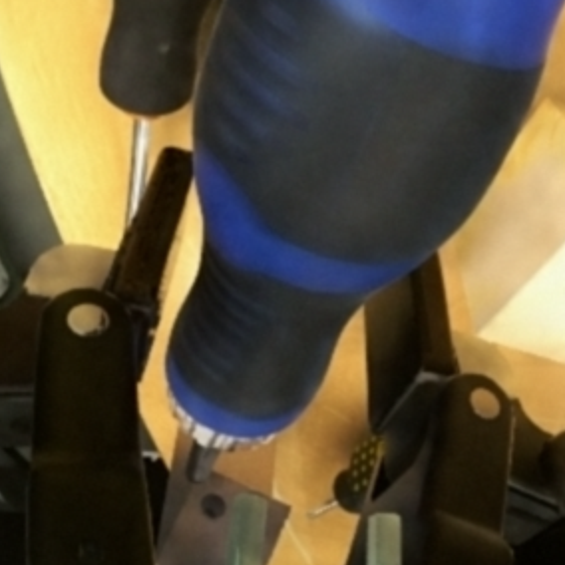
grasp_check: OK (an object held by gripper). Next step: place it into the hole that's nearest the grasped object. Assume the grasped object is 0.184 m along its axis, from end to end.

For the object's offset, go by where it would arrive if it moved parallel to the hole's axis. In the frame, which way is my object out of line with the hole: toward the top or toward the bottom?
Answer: top
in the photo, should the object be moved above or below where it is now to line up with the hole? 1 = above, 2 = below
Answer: 2
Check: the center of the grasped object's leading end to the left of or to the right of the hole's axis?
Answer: Left
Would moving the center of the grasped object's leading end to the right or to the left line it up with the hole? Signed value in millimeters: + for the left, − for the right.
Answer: -8
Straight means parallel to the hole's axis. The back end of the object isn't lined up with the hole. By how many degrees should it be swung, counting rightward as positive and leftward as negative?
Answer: -3°
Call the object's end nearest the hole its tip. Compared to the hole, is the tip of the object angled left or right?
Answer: Left.
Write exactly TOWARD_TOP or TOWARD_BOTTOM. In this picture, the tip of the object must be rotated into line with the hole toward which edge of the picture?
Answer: TOWARD_TOP
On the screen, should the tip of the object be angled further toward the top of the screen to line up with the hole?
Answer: Yes
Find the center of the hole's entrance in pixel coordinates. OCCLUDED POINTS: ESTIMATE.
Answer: (213, 506)
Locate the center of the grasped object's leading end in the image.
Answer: (196, 472)
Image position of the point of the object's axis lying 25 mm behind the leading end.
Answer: (207, 446)
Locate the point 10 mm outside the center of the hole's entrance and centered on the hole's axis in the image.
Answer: (216, 502)
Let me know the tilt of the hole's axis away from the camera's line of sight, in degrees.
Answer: 10
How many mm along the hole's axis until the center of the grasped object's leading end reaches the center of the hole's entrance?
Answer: Unclear when looking along the axis: about 6 to 29 mm. A look from the side would help.
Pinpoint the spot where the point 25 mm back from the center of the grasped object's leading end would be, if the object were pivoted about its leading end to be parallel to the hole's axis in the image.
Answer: (203, 456)
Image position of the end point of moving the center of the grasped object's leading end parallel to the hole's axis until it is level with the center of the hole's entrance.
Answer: (191, 482)
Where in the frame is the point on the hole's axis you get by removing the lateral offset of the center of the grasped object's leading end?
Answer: (219, 498)
